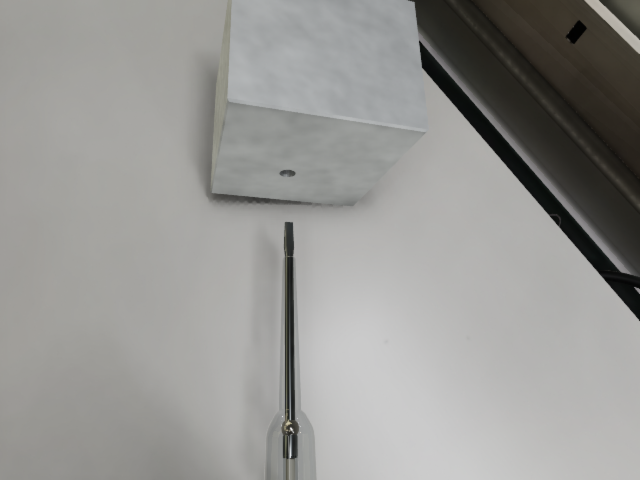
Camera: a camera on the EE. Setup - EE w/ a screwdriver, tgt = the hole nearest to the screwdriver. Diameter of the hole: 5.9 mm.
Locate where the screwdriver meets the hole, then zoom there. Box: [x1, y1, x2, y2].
[180, 120, 400, 340]
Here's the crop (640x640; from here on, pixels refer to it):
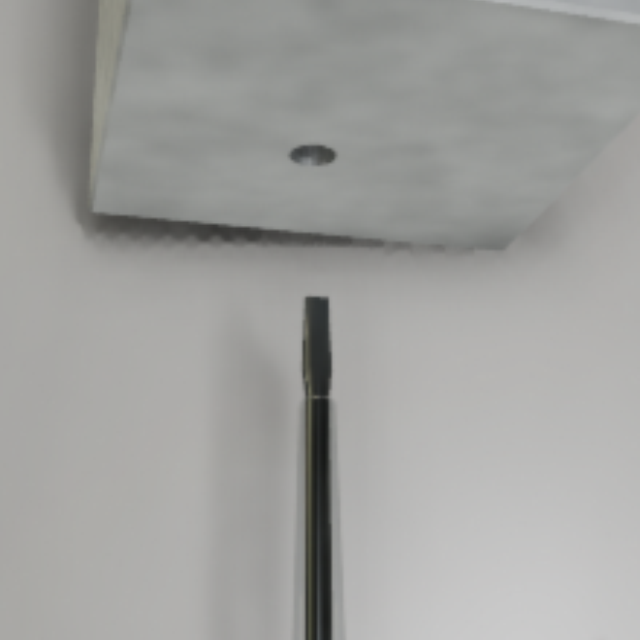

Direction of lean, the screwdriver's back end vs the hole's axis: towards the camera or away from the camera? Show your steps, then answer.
If it were straight, the screwdriver would be seen about 70° from end-on
It's seen about 62° from end-on
Its back end leans 70 - 62 = 8° towards the camera, so its leading end points away from the camera
=> Towards

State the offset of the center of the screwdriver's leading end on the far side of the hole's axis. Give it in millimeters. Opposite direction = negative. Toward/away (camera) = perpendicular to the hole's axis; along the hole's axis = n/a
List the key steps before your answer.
Leading end at x=316, y=297, hole at x=312, y=155
Gap along the axis ≈ 19.3 mm
Pushed straight in, it lands at x=315, y=149
Its miss has a component of 5.5 px towards the camera
Scale that way ≈ 3.64 px/mm
Offset = 5.5 / 3.64 = 1.5 mm
=> -1.5

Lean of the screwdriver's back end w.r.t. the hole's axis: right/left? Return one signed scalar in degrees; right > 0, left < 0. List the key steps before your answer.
Leading end at x=316, y=297
30 mm back along its center line: x=318, y=542
If it were straight, that would be at x=317, y=550
The difference has a component of 0.5 px right
At about 9.11 px/mm, that's 0.5 / 9.11 = 0.1 mm
Its back end leans asin(0.1 / 30) = 0° that way
=> 0

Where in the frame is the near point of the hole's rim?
x=312, y=144

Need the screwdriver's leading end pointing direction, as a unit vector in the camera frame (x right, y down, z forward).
[-0.04, -0.90, 0.43]

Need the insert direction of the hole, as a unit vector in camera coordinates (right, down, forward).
[-0.03, -0.95, 0.31]

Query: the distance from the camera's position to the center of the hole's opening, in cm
16.3 cm

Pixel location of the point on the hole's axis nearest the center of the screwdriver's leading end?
x=313, y=302
